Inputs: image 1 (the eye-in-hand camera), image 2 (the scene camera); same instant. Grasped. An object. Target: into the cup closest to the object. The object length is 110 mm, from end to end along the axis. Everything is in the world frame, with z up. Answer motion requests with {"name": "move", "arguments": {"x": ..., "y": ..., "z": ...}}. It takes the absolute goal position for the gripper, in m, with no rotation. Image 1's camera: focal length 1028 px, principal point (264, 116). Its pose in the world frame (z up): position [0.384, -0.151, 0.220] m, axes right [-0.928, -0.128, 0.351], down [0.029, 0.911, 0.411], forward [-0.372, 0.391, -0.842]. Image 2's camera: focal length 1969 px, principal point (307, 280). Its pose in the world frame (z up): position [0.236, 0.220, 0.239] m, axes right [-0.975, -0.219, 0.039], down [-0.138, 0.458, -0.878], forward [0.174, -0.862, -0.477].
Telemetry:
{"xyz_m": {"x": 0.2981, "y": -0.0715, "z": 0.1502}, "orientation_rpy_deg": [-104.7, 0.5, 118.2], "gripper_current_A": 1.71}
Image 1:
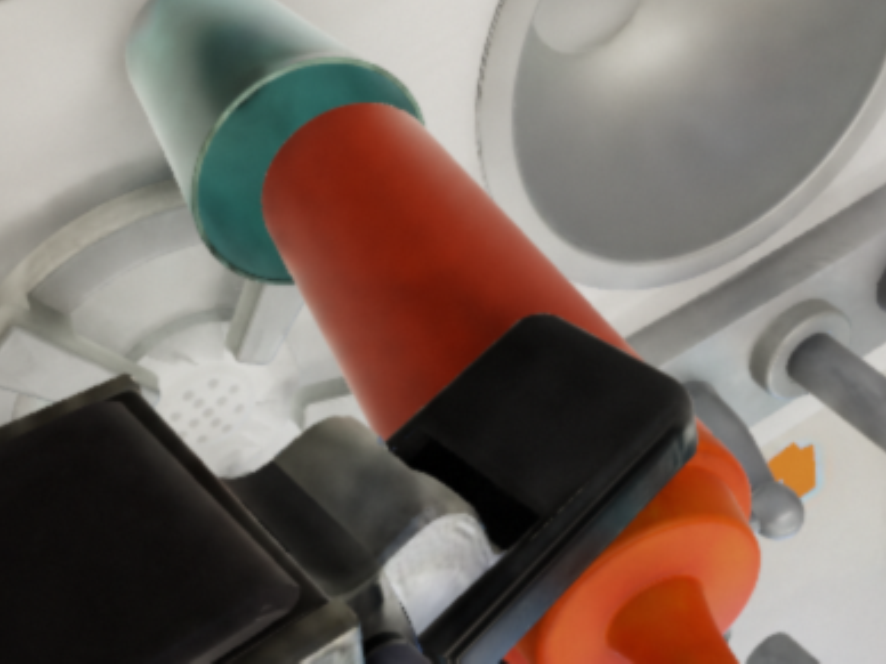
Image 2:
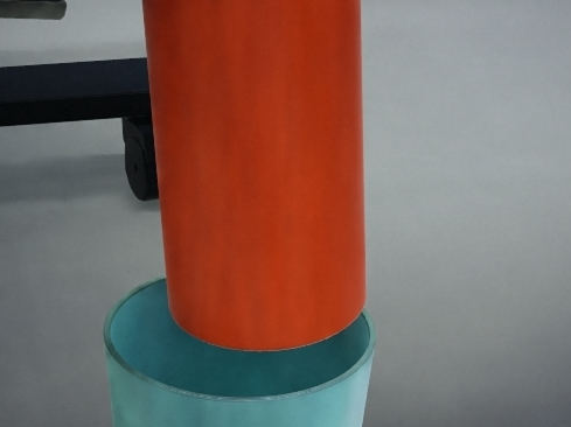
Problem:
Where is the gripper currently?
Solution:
{"x": 0.2981, "y": -0.0715, "z": 0.1502}

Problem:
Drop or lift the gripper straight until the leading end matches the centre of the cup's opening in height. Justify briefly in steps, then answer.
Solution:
Now at {"x": 0.2981, "y": -0.0715, "z": 0.1502}
Move by {"x": 0.0000, "y": 0.0000, "z": -0.0054}
x: 0.2981 + 0.0000 = 0.2981
y: -0.0715 + 0.0000 = -0.0715
z: 0.1502 - 0.0054 = 0.1448
=> {"name": "move", "arguments": {"x": 0.2981, "y": -0.0715, "z": 0.1448}}

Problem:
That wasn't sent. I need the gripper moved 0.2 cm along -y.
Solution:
{"name": "move", "arguments": {"x": 0.2981, "y": -0.0735, "z": 0.1502}}

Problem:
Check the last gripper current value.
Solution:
1.71 A
